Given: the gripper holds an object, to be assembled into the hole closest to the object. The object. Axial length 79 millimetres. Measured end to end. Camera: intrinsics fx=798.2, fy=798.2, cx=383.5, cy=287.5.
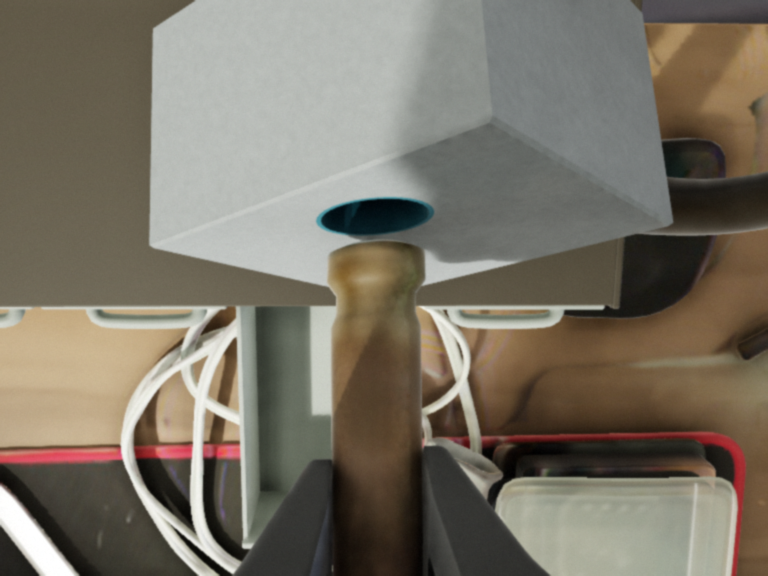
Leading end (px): (375, 248)
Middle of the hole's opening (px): (374, 217)
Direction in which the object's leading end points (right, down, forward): [-0.04, -0.97, 0.22]
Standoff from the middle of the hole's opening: 3.9 mm
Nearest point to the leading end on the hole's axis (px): (376, 242)
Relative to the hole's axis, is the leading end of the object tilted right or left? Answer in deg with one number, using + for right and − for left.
1
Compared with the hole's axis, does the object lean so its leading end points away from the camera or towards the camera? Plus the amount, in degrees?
1° towards
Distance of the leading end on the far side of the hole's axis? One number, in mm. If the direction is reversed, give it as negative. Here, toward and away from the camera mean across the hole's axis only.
2.9
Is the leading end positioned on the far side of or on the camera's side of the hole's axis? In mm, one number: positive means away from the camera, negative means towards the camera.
2.9
